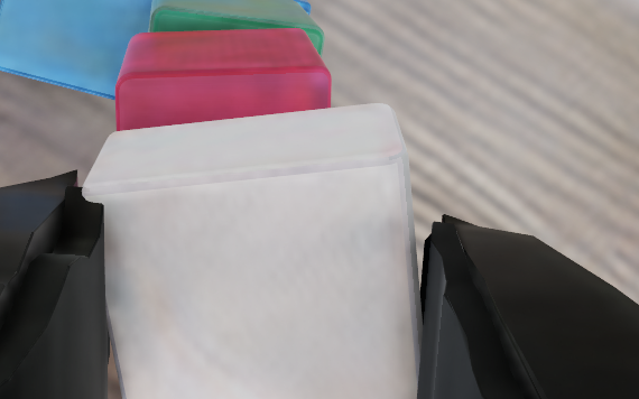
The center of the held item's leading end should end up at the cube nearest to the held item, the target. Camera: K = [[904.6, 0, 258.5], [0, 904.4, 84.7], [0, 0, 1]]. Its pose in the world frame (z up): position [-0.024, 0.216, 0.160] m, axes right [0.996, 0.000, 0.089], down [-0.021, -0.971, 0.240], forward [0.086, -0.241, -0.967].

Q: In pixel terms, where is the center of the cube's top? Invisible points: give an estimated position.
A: (225, 177)
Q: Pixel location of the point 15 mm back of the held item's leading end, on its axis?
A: (259, 311)
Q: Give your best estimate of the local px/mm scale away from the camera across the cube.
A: 6.8
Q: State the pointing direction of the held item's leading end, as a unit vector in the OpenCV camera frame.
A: [0.04, -0.31, 0.95]
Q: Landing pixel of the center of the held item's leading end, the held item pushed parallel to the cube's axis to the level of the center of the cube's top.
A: (247, 162)
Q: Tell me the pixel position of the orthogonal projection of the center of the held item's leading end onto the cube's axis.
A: (237, 255)
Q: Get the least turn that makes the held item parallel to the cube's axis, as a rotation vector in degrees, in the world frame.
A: [-4, 7, 0]
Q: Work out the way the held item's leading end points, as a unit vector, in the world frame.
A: [0.13, 0.07, -0.99]
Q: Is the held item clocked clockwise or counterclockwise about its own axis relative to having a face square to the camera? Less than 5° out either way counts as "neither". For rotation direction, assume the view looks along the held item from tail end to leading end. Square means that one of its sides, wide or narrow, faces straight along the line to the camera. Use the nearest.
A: counterclockwise
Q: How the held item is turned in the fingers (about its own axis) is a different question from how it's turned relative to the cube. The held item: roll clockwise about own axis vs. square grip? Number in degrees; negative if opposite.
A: -10.5
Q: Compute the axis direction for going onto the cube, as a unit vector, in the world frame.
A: [0.00, 0.00, -1.00]
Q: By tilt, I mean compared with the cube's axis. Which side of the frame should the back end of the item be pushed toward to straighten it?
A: Right
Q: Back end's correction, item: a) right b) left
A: a
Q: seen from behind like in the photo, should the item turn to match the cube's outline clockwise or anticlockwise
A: clockwise
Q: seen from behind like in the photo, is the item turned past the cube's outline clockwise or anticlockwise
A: anticlockwise
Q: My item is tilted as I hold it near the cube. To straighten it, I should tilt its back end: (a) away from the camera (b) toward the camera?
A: b
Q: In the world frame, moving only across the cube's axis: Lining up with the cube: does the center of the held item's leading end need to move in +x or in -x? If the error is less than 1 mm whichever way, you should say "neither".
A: -x
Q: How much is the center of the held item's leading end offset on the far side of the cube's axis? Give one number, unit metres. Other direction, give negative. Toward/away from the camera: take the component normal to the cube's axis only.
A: -0.002
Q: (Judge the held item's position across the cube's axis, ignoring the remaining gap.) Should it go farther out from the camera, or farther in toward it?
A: Farther out from the camera, 2 mm.
